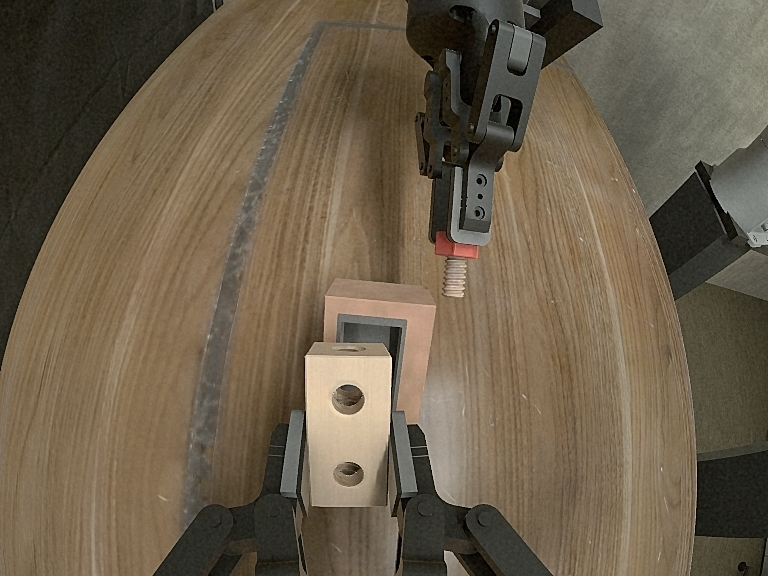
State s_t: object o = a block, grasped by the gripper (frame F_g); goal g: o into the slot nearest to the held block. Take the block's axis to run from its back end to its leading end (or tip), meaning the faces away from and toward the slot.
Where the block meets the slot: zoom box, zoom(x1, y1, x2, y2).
zoom(250, 260, 500, 510)
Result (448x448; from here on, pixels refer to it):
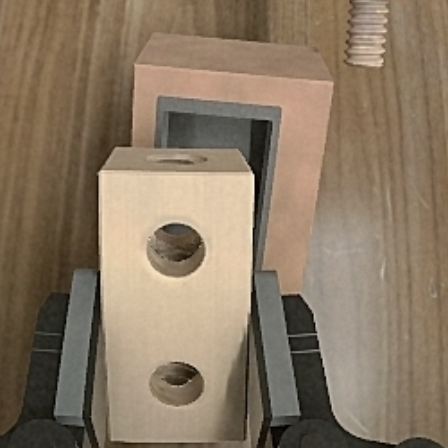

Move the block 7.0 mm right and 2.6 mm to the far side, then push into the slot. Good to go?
Not yet. Swing the block's back end 4° left and 14° to the far side, pivoting on its leading end. Turn it 3° clockwise, as seen from its back end. Then make that move, and push it straight in.
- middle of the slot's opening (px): (209, 213)
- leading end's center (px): (176, 271)
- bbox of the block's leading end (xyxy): [113, 146, 239, 378]
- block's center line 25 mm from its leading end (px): (176, 312)
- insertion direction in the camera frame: [0.00, -0.24, 0.97]
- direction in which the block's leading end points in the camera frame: [-0.10, 0.00, 1.00]
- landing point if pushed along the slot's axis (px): (187, 203)
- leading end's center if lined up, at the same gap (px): (203, 283)
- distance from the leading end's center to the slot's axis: 7.4 mm
